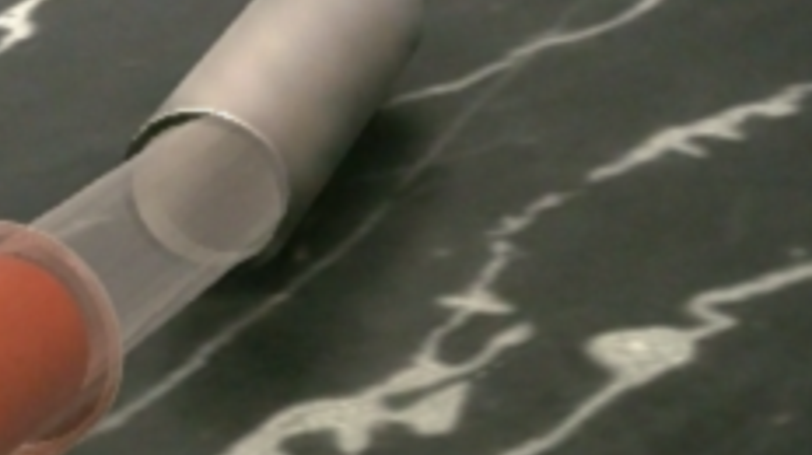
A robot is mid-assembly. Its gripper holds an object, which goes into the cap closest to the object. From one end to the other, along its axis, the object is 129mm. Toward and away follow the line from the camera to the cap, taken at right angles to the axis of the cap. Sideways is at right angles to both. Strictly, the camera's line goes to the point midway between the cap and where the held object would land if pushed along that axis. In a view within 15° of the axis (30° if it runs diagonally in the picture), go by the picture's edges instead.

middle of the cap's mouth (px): (206, 195)
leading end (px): (222, 184)
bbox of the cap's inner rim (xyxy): [133, 123, 280, 264]
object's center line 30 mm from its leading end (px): (55, 306)
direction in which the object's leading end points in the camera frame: [0.39, -0.31, 0.87]
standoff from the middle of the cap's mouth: 4 mm
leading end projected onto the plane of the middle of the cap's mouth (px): (237, 164)
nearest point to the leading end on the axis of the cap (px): (190, 215)
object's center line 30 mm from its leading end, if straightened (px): (73, 379)
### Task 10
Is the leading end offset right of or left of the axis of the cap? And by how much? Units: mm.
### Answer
0 mm
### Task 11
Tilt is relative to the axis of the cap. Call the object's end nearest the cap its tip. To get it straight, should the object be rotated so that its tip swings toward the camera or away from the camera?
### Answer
Toward the camera
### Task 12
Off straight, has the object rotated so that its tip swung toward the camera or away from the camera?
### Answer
Away from the camera
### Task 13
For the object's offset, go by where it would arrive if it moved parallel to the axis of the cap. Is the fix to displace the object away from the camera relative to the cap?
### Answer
Yes
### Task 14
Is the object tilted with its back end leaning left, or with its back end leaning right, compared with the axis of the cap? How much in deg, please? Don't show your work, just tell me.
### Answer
left, 7°
